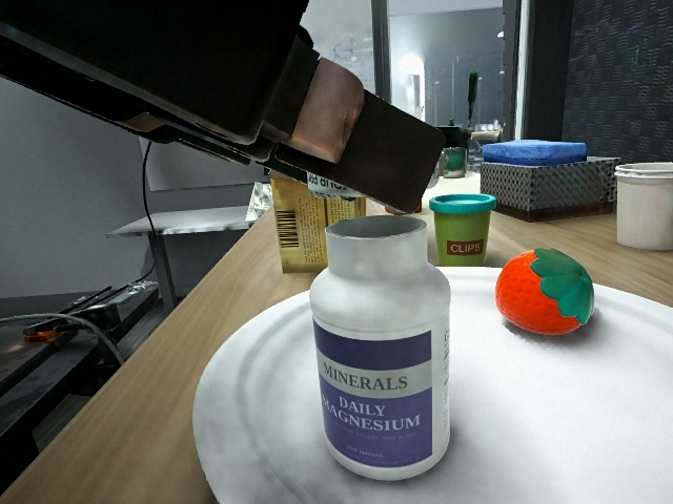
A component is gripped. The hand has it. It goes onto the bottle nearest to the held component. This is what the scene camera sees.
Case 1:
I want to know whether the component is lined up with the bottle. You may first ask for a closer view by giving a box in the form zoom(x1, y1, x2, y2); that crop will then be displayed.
zoom(270, 160, 450, 340)
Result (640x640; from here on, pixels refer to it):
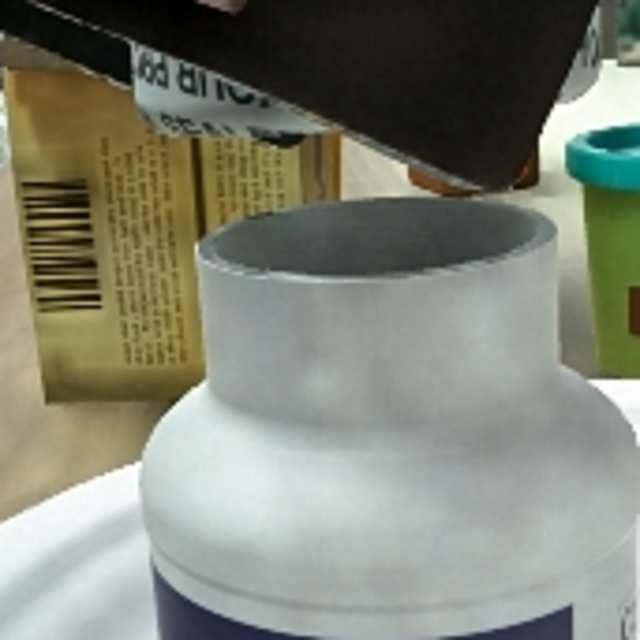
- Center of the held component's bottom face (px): [366, 115]
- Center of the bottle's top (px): [373, 232]
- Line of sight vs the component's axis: 87°
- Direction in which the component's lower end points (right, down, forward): [0.09, 0.98, 0.20]
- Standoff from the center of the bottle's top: 10.6 mm
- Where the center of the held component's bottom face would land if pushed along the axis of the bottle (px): [372, 232]
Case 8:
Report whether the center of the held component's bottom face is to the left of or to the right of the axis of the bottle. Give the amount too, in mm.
0.0 mm
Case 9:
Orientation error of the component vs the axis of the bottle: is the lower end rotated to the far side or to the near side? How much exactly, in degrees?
Near side, 5°
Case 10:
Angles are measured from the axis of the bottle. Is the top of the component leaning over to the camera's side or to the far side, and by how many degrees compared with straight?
To the far side, 5 degrees.
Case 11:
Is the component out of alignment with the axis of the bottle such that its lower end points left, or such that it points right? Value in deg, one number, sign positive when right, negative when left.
1
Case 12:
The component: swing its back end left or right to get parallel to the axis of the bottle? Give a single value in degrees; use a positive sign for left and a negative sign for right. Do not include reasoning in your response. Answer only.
-1
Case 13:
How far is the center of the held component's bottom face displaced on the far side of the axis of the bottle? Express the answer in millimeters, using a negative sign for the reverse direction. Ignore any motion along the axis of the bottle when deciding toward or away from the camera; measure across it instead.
-0.1
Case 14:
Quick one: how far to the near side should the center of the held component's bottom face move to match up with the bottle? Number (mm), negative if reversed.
-0.1
